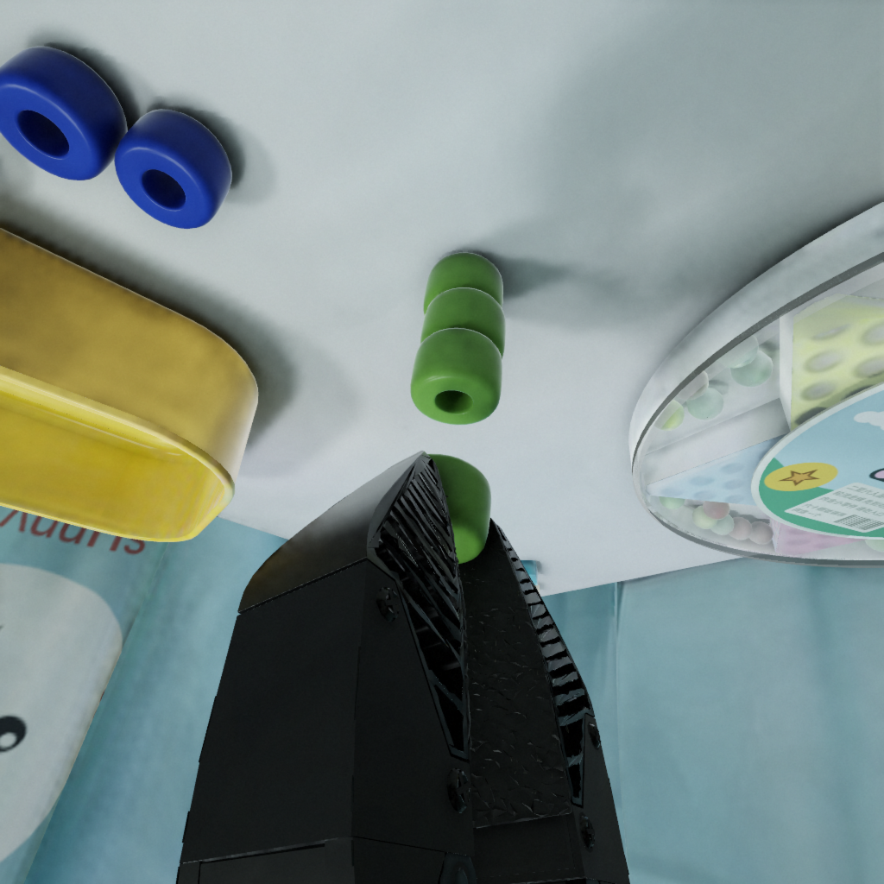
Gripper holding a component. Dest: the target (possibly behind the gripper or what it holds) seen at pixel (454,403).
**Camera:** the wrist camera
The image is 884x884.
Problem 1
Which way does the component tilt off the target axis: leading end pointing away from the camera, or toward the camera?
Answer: away

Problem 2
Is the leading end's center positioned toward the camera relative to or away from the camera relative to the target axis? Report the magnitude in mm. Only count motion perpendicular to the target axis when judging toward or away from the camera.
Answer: 0 mm

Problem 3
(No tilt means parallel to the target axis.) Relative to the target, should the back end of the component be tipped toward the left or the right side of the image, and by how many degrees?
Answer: Toward the right side, 3 degrees

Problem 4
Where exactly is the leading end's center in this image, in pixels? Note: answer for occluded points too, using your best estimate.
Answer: (442, 481)

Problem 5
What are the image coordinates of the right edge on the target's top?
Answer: (496, 408)

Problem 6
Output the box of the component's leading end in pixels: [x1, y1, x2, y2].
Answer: [395, 451, 490, 507]

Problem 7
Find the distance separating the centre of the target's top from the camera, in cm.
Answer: 14.9 cm

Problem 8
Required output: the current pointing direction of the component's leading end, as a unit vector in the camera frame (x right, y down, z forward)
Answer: [0.15, -0.76, 0.63]

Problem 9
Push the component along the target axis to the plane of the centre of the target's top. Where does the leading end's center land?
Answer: (451, 403)
